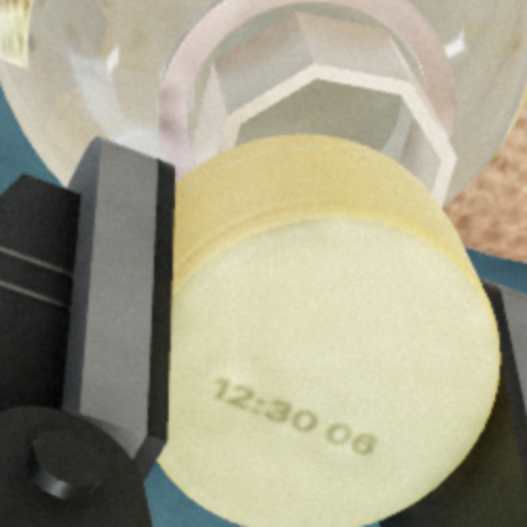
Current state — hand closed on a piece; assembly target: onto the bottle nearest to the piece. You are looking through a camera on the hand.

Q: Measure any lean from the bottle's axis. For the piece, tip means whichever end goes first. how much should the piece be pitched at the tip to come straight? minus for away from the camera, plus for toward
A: +2°
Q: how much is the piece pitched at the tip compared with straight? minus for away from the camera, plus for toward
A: -2°
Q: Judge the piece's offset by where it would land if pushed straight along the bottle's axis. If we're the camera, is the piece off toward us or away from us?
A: toward us
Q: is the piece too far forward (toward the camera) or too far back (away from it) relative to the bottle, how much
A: too far forward, 2.3 mm
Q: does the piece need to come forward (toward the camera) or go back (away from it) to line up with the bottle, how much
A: back, 2.3 mm
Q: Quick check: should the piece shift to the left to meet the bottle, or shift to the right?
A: It should shift to the right.
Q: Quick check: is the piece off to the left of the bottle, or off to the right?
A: It's off to the left.
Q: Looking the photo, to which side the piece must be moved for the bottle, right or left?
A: Right
